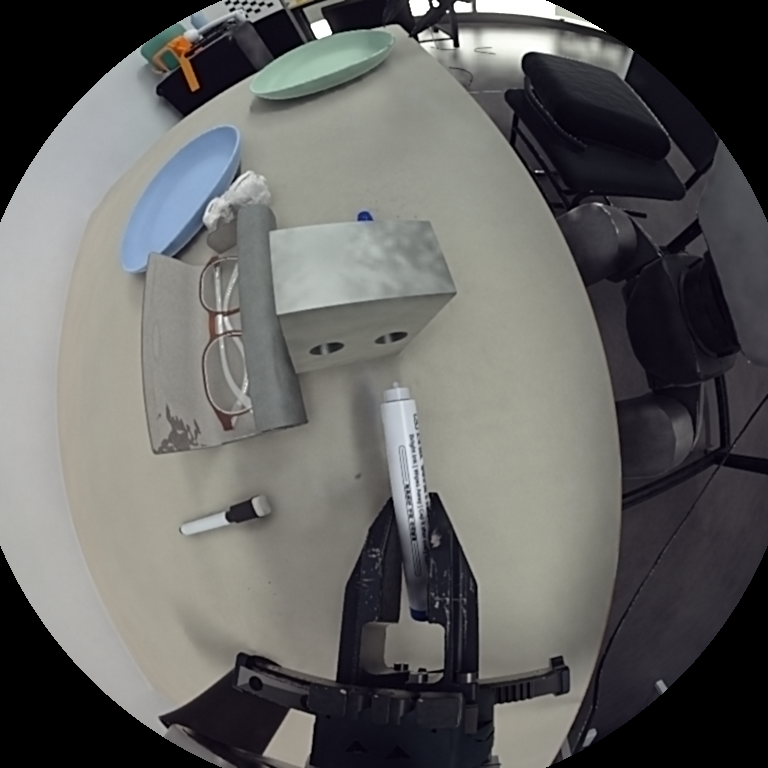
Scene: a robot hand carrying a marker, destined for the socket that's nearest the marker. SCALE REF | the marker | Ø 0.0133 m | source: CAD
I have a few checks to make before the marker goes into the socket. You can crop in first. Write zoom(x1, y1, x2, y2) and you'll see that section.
zoom(240, 270, 500, 530)
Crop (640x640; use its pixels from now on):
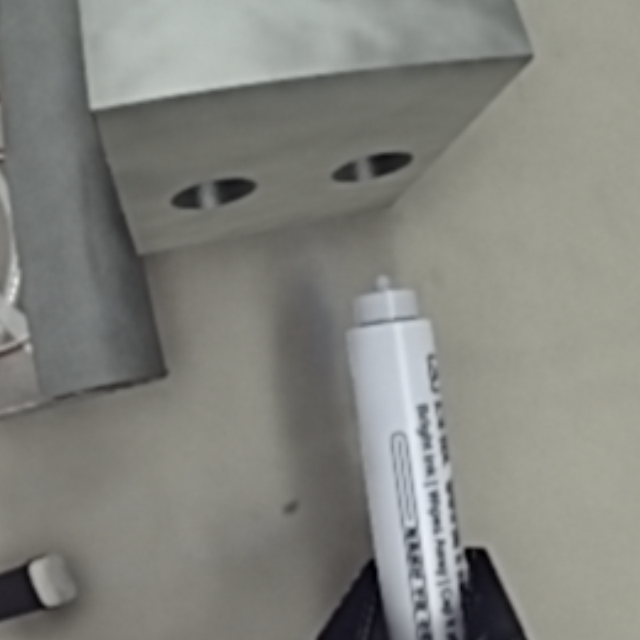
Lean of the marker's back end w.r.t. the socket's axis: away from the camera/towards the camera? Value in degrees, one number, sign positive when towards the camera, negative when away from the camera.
+1
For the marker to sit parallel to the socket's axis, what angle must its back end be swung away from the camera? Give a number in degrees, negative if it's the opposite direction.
+1
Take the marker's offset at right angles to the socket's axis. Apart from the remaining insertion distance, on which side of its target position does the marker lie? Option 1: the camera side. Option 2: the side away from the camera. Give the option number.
1
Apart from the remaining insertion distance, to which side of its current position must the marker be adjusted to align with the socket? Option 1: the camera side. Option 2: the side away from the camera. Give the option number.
2
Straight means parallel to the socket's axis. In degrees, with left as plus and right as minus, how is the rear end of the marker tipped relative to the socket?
+6°
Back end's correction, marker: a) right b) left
a
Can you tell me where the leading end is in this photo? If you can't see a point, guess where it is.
[381, 276]
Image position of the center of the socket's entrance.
[372, 167]
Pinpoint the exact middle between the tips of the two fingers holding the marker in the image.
[428, 556]
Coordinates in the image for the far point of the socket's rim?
[374, 178]
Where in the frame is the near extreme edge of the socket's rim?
[369, 155]
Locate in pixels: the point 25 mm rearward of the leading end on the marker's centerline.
[402, 432]
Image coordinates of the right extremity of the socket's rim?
[413, 157]
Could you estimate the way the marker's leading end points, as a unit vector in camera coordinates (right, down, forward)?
[-0.13, -0.98, 0.15]
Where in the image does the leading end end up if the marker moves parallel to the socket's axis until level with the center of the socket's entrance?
[352, 160]
